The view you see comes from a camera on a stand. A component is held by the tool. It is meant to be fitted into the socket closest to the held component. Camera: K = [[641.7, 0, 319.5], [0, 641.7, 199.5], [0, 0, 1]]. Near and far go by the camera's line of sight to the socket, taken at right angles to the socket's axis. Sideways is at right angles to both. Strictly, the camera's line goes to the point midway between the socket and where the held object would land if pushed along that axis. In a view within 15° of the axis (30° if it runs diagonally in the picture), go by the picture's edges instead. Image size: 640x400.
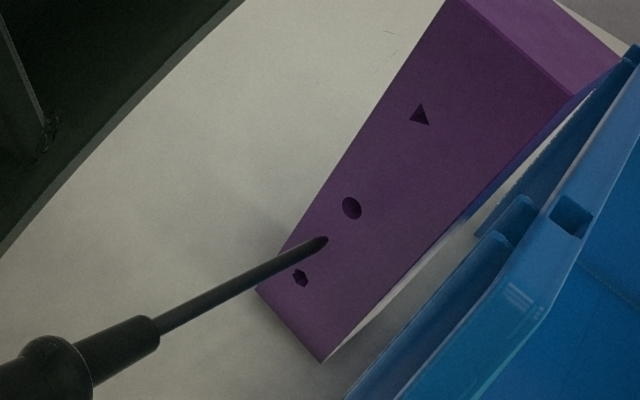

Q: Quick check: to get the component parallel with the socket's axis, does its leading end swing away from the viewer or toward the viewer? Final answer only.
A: toward
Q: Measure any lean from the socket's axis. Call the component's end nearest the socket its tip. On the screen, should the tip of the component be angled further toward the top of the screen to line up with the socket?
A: Yes
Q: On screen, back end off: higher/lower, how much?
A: Higher, 4°
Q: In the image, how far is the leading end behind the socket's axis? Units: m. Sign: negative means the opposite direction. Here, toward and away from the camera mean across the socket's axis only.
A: 0.0057
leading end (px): (326, 238)
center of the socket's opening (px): (351, 208)
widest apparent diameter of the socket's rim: 24 px
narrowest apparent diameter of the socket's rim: 18 px
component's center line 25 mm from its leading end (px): (270, 268)
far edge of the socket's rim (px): (344, 213)
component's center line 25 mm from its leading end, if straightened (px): (267, 278)
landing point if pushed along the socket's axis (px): (346, 225)
